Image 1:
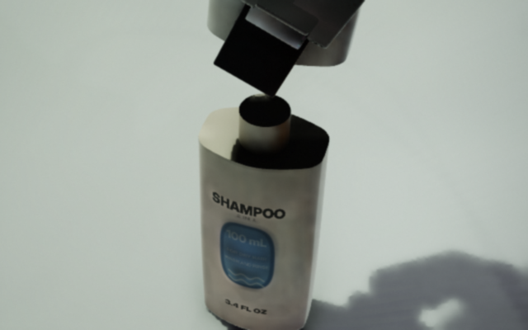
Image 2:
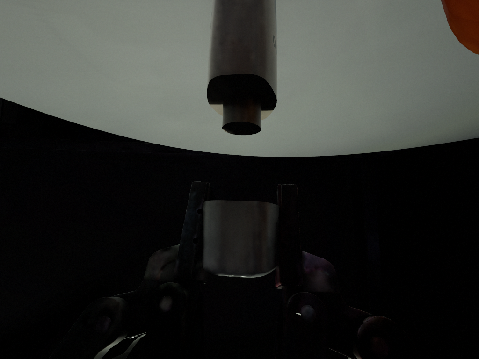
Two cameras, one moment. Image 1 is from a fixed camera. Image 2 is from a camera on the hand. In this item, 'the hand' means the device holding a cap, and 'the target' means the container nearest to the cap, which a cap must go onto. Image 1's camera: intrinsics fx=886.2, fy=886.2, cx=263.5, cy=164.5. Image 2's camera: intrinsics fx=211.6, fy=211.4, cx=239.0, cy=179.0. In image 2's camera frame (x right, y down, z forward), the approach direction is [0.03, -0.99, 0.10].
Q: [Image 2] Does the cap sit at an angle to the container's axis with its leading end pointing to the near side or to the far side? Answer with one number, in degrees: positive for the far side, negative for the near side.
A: 6.2

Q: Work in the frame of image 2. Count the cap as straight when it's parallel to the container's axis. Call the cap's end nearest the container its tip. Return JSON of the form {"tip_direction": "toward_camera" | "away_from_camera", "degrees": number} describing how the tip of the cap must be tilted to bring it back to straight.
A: {"tip_direction": "toward_camera", "degrees": 6.2}

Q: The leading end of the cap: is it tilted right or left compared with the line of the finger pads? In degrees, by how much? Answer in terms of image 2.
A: Left, 0.2°

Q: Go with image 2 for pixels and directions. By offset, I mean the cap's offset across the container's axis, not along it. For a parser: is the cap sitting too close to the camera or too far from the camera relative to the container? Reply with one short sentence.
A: It is too close to the camera.

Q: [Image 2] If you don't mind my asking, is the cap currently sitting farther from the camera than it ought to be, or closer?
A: closer

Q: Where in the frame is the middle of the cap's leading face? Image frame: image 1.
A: [280, 30]

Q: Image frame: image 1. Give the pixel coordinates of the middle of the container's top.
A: [264, 109]

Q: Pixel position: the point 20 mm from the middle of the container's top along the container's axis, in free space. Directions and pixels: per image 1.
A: [266, 63]

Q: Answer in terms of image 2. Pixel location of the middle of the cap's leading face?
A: [242, 206]

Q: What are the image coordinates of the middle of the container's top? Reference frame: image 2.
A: [241, 129]

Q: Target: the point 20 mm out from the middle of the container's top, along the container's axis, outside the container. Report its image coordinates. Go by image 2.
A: [240, 172]

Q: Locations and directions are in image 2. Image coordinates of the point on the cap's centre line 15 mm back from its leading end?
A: [241, 243]

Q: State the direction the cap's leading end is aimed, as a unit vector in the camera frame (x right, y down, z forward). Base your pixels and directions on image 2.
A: [0.03, -0.98, 0.21]

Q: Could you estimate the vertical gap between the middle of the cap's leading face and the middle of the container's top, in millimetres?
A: 35.3 mm

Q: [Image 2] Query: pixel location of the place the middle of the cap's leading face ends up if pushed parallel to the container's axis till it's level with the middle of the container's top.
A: [245, 125]

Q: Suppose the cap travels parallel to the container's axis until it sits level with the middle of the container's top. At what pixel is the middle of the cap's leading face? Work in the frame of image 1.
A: [276, 116]
